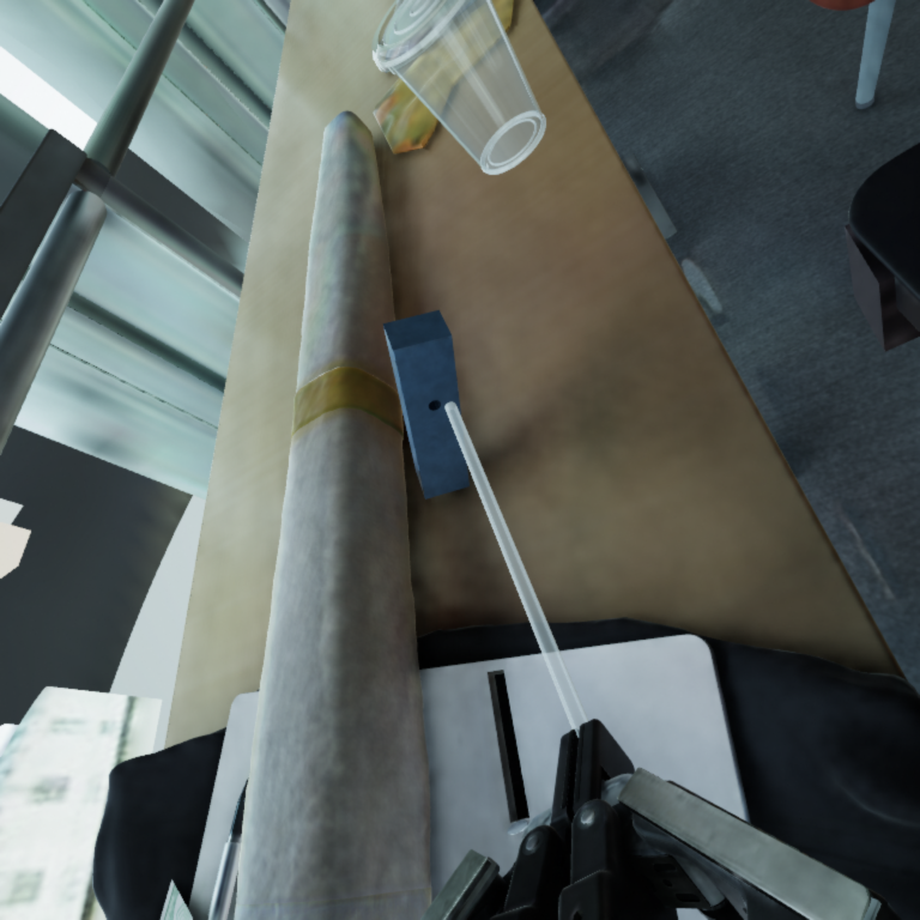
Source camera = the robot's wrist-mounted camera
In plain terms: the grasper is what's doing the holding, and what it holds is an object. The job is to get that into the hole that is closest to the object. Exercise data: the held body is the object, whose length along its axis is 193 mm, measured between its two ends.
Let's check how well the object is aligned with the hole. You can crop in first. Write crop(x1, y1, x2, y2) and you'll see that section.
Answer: crop(390, 370, 510, 490)
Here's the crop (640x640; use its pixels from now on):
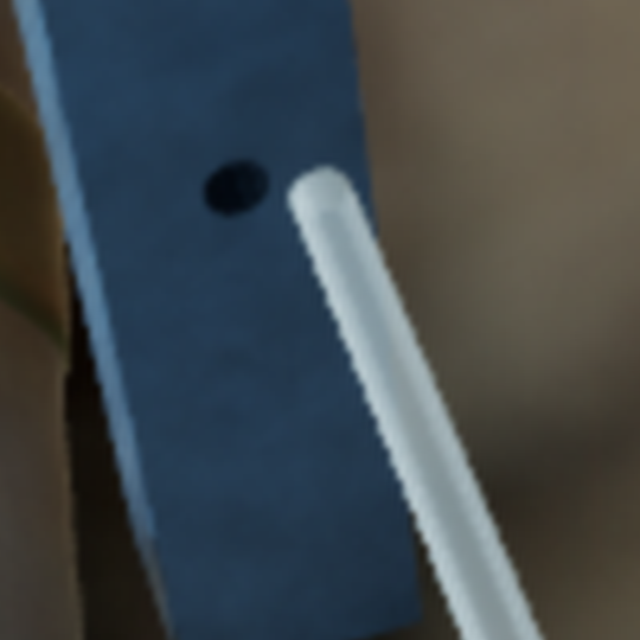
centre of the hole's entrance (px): [236, 188]
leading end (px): [320, 192]
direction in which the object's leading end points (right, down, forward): [-0.28, -0.71, 0.65]
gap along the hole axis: 1 mm
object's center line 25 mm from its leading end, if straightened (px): [397, 367]
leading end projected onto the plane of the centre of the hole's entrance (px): [316, 184]

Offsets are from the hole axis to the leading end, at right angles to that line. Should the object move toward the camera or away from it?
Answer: toward

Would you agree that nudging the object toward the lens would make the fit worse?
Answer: No

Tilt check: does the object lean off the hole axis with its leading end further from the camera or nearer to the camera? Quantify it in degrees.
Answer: 0.7° nearer

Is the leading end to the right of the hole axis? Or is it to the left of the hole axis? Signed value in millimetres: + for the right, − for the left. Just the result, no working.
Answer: 7

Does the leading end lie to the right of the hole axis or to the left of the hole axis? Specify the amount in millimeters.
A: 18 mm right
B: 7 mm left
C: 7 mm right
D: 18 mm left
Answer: C

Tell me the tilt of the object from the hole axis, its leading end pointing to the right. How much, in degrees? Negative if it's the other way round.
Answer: 1.1
